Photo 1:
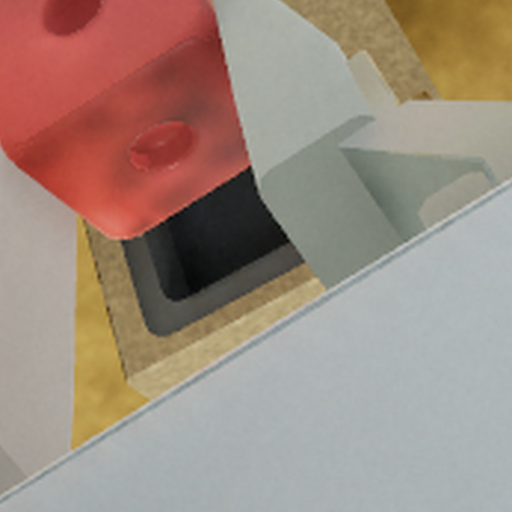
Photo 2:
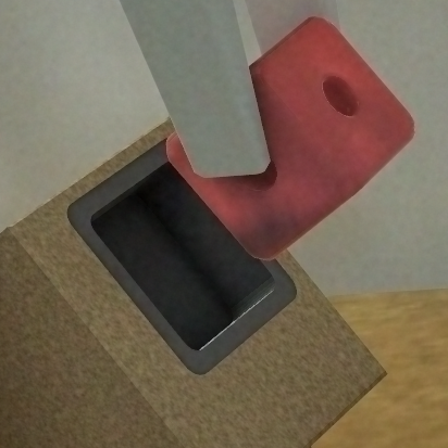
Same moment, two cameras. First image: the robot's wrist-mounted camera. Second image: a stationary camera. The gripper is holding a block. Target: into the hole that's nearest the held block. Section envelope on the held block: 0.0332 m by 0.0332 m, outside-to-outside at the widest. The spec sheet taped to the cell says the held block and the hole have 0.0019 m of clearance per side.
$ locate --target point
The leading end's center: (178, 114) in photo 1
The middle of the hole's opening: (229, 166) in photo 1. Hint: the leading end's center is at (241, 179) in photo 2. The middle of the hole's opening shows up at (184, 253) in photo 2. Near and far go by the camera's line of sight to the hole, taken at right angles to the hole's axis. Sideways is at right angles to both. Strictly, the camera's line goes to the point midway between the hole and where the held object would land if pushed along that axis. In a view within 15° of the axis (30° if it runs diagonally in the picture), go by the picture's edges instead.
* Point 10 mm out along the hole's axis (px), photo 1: (206, 140)
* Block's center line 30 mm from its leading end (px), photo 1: (82, 15)
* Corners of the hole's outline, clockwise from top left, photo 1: (113, 135), (284, 39), (362, 202), (167, 308)
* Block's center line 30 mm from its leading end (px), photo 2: (332, 103)
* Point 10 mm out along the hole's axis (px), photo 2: (212, 230)
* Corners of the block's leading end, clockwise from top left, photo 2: (154, 151), (226, 92), (324, 206), (257, 270)
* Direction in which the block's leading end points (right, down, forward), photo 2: [-0.58, 0.50, 0.65]
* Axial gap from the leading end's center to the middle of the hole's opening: 25.7 mm
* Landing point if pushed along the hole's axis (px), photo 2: (170, 239)
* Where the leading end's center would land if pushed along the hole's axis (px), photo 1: (241, 183)
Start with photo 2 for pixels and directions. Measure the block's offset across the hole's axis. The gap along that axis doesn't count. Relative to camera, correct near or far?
Far
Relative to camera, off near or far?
Near
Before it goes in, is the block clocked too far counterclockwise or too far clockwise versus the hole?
counterclockwise
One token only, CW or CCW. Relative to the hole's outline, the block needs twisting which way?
CW
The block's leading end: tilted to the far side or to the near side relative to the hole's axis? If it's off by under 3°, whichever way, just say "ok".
ok
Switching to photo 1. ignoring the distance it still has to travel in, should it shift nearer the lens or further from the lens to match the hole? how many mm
further from the lens, 4.3 mm
